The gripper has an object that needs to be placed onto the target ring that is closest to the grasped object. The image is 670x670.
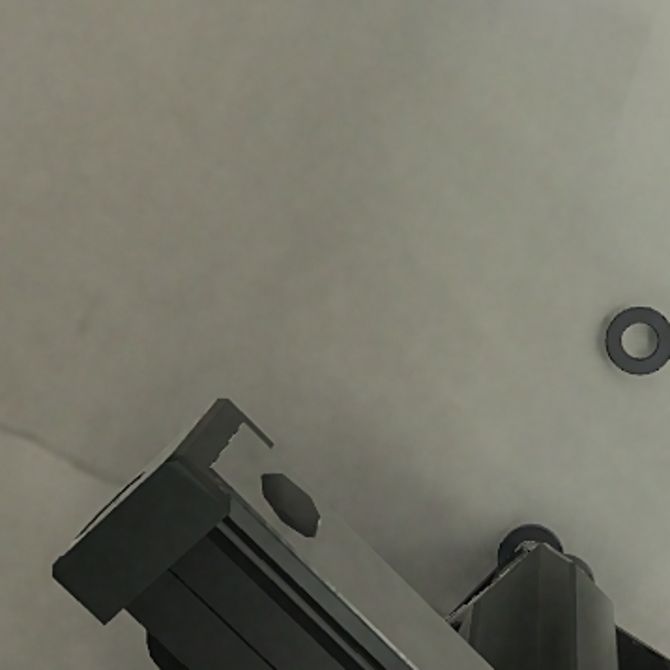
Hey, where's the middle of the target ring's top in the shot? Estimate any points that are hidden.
(530, 559)

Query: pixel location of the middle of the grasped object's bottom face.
(561, 582)

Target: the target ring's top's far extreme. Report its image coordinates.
(520, 590)

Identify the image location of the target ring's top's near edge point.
(539, 528)

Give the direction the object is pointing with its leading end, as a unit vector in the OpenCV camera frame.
[0.07, -0.30, 0.95]

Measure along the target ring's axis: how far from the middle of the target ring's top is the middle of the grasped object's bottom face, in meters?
0.001 m

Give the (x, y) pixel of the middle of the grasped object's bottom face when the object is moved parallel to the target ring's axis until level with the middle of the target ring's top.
(562, 580)

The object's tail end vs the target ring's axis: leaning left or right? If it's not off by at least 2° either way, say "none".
right

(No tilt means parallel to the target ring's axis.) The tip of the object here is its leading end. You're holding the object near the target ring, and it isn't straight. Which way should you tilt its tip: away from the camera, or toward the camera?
away

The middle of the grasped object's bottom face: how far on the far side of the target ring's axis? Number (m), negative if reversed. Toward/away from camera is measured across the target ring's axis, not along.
0.001

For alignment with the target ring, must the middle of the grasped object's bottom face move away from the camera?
no
